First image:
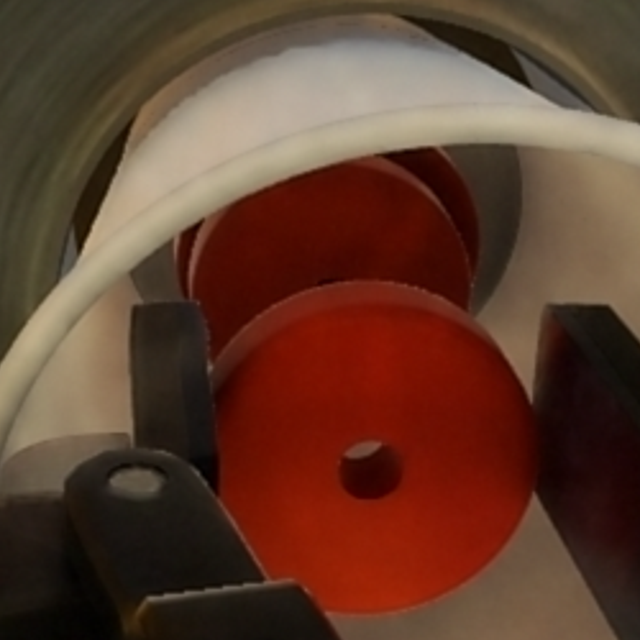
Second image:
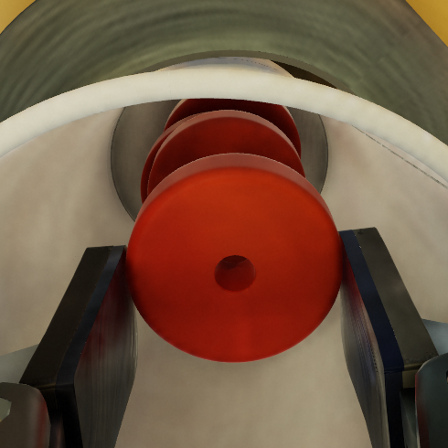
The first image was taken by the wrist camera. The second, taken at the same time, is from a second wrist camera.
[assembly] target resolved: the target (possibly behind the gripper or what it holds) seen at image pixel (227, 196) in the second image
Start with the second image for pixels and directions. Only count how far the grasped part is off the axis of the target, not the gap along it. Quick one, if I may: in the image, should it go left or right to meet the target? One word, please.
left
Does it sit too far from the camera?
No.
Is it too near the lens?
Yes
